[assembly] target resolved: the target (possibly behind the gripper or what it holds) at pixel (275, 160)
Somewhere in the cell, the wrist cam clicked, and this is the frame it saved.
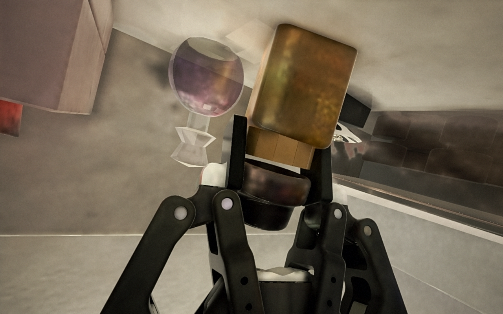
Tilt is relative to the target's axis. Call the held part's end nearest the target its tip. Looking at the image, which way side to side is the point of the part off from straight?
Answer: Right
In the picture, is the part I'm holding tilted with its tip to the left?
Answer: No
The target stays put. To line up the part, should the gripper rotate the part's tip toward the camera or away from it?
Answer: Rotate the tip 3° away from the camera.
